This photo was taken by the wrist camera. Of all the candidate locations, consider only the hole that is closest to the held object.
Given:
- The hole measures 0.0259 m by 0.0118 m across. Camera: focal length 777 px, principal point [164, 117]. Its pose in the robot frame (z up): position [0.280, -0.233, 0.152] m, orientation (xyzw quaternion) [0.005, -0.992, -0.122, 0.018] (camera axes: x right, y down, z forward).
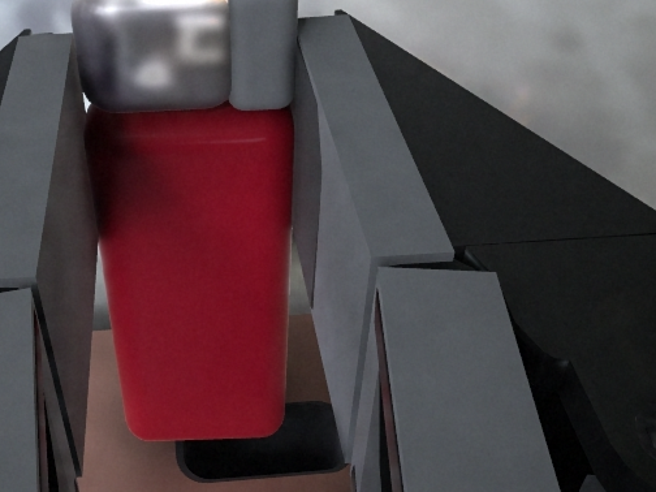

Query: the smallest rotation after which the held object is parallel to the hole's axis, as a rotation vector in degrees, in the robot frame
[0, 0, 0]
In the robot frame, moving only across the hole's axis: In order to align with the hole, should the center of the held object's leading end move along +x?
No
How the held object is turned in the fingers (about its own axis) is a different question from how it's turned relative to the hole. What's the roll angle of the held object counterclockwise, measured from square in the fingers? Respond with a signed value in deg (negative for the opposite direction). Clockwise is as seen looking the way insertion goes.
-1
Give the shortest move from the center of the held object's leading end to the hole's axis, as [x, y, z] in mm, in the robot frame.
[-9.1, 0.1, 2.5]
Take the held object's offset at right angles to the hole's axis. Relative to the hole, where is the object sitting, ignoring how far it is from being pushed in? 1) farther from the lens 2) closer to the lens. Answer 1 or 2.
1
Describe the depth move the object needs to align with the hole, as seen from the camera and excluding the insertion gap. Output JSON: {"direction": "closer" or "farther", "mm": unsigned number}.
{"direction": "closer", "mm": 2}
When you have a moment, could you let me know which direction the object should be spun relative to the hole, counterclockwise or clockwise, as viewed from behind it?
Counterclockwise
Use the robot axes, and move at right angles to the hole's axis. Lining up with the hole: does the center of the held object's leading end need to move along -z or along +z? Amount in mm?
2 mm +z
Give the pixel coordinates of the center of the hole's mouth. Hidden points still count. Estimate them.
[262, 440]
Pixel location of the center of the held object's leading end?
[204, 418]
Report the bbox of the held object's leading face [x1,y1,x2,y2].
[132, 392, 277, 446]
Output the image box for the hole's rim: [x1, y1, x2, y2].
[182, 403, 345, 479]
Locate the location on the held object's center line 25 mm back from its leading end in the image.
[199, 314]
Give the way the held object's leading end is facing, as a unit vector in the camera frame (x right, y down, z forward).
[0.06, 0.82, 0.57]
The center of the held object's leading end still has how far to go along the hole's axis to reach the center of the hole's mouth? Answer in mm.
3 mm
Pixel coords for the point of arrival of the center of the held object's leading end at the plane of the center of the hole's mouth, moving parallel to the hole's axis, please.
[205, 430]
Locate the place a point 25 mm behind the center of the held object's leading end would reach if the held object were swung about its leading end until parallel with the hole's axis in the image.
[199, 314]
